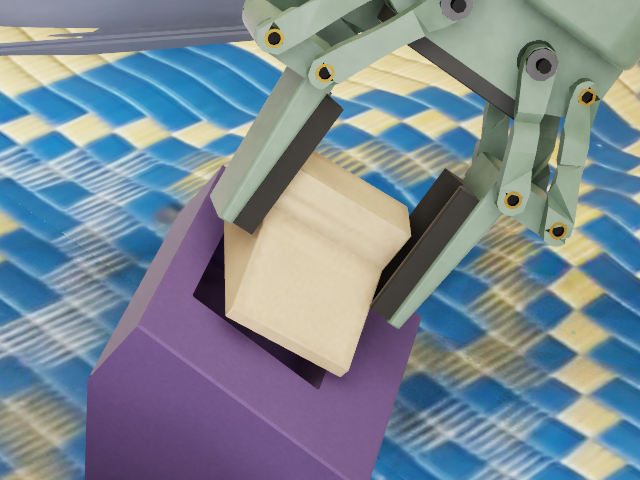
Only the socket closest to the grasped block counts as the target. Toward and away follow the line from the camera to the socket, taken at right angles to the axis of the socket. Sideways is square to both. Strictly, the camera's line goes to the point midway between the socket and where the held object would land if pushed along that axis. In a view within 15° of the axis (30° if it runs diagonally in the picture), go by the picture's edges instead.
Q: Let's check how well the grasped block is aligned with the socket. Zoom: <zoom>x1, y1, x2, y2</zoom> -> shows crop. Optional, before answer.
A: <zoom>120, 50, 490, 420</zoom>
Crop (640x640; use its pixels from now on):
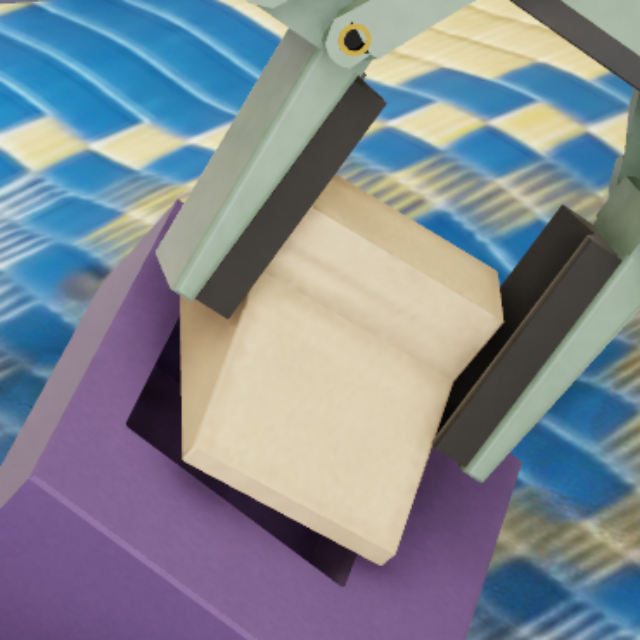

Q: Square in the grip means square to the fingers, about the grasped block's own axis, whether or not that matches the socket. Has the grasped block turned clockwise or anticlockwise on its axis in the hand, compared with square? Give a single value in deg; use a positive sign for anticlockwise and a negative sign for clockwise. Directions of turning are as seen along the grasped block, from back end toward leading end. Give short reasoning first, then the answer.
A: Across its leading end, its midline runs from (179, 367) to (375, 475)
Square in the fingers, that would run from (179, 356) to (375, 485)
So it's rolled about 7° anticlockwise
Answer: 7

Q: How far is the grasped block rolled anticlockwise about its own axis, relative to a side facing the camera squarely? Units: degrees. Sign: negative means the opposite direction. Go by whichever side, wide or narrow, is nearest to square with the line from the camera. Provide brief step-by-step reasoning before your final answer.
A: Across its leading end, its midline runs from (179, 367) to (375, 475)
Square to the camera, that would run from (194, 327) to (363, 516)
So it's rolled about 33° anticlockwise
Answer: 33

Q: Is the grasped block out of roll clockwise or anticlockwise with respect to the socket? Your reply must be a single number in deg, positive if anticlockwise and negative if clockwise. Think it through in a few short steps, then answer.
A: Across its leading end, its midline runs from (179, 367) to (375, 475)
Matched to the socket, that would run from (183, 341) to (373, 501)
So it's rolled about 19° anticlockwise
Answer: 19

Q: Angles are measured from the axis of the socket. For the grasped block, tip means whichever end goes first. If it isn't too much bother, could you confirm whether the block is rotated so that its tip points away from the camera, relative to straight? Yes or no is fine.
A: No

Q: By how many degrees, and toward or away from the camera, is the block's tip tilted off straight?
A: 3 degrees, toward the camera.

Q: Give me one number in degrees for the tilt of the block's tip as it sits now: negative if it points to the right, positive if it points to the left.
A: +3°
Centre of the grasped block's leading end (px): (279, 422)
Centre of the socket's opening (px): (269, 429)
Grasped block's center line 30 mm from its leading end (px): (381, 330)
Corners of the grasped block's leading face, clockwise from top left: (177, 279), (369, 388), (382, 567), (180, 459)
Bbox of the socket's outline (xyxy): [124, 277, 402, 588]
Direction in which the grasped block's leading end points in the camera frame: [-0.64, 0.58, 0.50]
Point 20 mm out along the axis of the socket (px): (330, 367)
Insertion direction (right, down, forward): [-0.58, 0.59, 0.56]
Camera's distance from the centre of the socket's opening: 60.8 cm
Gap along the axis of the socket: 2.8 mm
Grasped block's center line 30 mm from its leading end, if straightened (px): (371, 328)
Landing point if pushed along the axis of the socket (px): (270, 430)
